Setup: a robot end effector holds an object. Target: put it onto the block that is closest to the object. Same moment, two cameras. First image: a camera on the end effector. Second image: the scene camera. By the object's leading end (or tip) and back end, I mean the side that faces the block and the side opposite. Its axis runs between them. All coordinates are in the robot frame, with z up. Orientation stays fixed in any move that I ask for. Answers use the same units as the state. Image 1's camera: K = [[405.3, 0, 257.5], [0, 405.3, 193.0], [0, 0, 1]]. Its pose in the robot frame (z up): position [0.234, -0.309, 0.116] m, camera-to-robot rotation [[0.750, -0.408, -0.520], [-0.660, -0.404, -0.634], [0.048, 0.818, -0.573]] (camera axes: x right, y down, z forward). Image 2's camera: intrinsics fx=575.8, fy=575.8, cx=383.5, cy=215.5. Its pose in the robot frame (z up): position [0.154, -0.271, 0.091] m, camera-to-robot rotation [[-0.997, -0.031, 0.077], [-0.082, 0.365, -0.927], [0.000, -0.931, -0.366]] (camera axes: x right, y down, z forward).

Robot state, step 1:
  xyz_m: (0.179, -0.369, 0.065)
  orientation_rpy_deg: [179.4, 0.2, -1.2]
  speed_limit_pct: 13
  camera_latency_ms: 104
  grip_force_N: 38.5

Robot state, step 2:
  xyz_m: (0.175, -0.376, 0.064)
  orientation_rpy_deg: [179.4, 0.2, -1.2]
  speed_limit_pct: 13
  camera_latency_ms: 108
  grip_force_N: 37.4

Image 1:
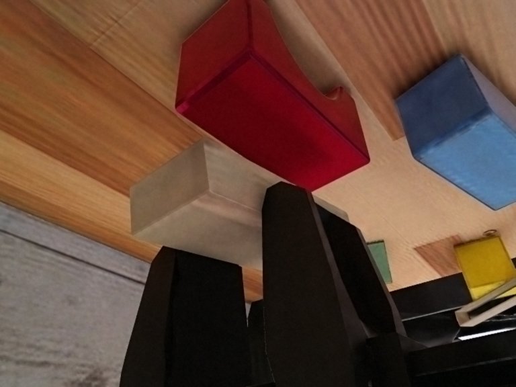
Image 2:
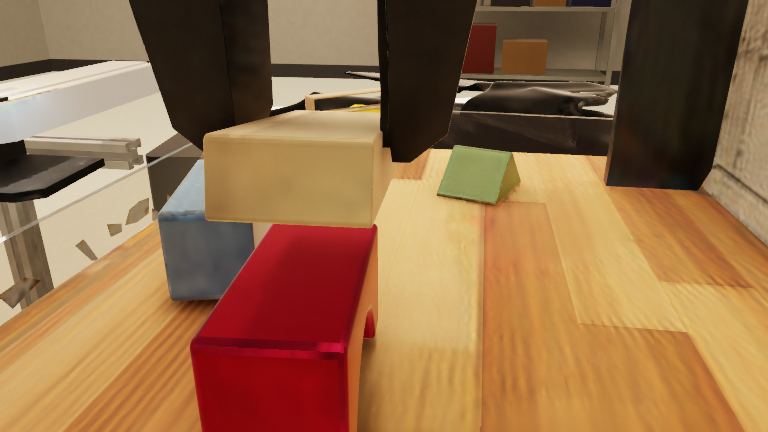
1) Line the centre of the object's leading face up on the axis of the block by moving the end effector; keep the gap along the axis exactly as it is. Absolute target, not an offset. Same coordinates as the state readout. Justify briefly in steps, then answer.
Now at (0.175, -0.376, 0.064)
Move by (0.007, -0.007, 0.000)
x: 0.175 + 0.007 = 0.182
y: -0.376 - 0.007 = -0.383
z: 0.064 + 0.000 = 0.064
=> (0.182, -0.383, 0.064)

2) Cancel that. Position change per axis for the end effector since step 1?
(-0.004, -0.007, -0.001)

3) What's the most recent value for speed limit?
13%

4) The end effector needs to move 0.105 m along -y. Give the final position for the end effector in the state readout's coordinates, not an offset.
(0.175, -0.481, 0.064)
